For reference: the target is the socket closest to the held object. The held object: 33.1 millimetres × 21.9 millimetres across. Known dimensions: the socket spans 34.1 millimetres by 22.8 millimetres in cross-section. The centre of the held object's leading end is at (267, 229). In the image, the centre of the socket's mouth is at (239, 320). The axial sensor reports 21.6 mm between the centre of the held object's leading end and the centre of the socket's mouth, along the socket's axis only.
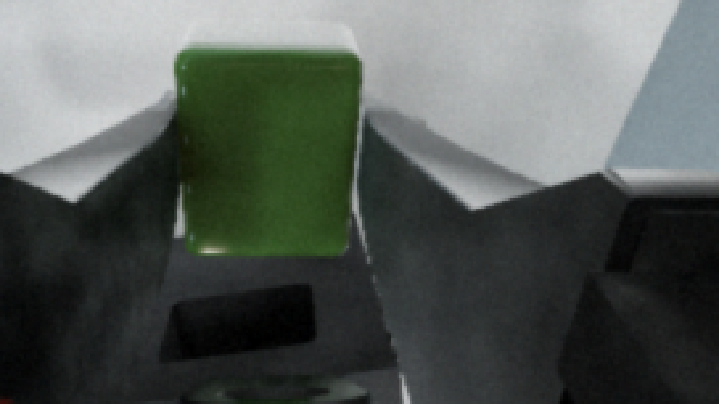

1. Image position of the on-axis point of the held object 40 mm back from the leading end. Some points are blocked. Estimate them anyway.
(270, 55)

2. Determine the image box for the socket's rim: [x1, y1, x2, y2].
[155, 282, 317, 364]

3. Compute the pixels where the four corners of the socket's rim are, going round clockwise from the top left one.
(173, 301), (310, 282), (317, 341), (155, 364)

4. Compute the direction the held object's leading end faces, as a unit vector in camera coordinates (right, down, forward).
[-0.04, 0.90, 0.43]

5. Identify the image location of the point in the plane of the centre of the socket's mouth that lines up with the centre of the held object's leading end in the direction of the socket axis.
(281, 314)

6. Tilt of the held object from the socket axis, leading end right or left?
Left

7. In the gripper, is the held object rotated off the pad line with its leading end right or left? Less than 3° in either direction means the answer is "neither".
neither

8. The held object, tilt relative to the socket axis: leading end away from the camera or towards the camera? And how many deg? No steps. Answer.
Away, 10°

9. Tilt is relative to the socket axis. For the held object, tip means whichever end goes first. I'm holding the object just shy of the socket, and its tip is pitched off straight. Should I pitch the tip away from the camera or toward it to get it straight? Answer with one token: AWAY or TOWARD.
TOWARD

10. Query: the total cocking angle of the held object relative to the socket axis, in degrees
13°
